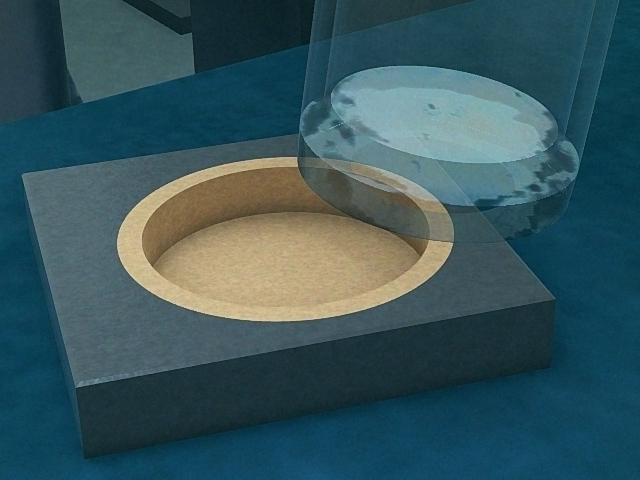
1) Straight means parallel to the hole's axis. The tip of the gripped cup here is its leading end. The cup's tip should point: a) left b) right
b
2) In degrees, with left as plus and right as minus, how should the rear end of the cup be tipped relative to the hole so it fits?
+8°
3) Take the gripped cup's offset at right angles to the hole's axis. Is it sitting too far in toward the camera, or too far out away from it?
Too far out away from it
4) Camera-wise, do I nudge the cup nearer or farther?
nearer
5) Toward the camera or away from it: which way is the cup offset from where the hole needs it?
Away
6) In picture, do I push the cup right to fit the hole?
No
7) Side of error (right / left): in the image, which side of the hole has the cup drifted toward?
Right
